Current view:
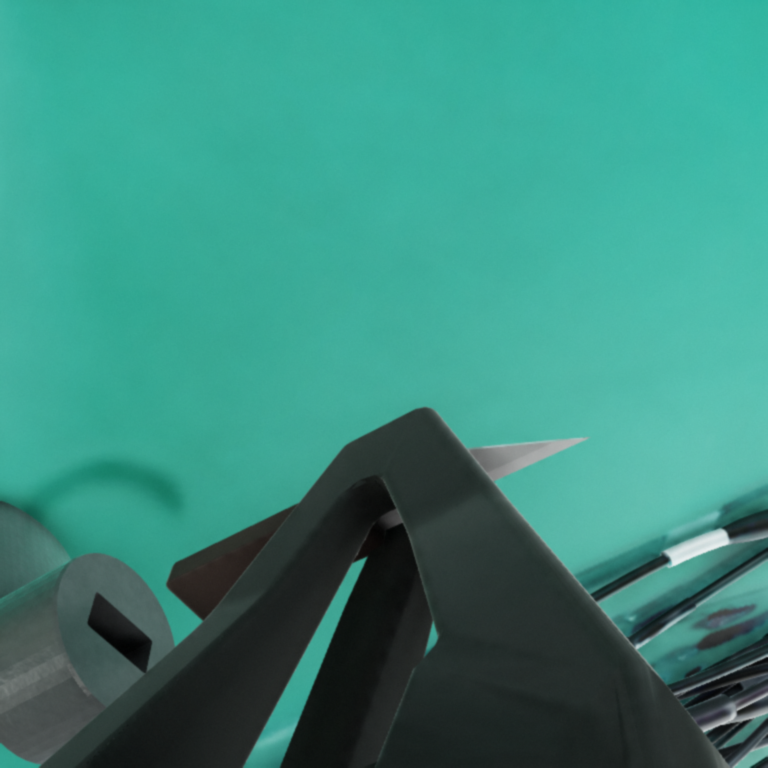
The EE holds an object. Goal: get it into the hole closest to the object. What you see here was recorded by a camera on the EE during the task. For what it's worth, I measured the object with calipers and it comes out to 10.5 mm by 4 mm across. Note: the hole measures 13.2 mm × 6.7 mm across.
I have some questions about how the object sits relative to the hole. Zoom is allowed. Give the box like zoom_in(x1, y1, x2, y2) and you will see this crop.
zoom_in(50, 510, 290, 750)
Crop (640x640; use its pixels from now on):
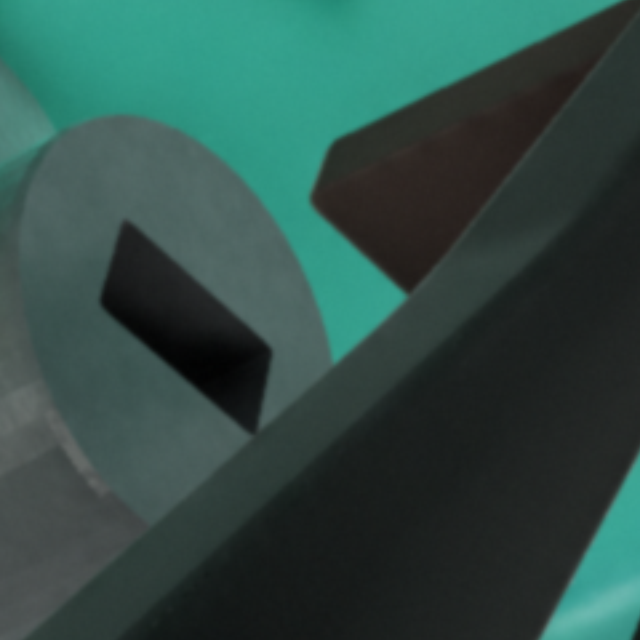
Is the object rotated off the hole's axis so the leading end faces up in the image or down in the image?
up
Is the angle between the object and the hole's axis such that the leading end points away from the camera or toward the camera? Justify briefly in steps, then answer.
If it were straight, the object would be seen about 60° from end-on
It's seen about 52° from end-on
Its back end leans 60 - 52 = 8° toward the camera, so its leading end points away from the camera
=> away
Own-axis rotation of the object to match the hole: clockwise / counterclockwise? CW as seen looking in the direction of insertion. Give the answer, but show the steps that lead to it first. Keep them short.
Across its leading end, its midline runs from [303, 175] to [425, 288]
Matched to the hole, that would run from [302, 178] to [426, 285]
So it's rolled about 2° clockwise
=> counterclockwise
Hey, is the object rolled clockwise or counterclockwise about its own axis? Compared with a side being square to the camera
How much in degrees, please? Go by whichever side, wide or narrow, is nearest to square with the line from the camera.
35° counterclockwise
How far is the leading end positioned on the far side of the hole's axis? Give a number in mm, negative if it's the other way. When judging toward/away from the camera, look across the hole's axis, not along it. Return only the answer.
-0.3
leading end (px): [365, 233]
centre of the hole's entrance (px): [189, 327]
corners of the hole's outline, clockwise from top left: [123, 215], [273, 348], [255, 439], [98, 304]
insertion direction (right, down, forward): [-0.85, 0.48, 0.22]
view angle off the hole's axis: 56°
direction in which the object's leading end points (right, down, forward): [-0.83, 0.43, 0.36]
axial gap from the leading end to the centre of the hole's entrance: 12.7 mm
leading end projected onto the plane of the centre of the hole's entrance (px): [186, 327]
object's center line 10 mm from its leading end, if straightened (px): [512, 156]
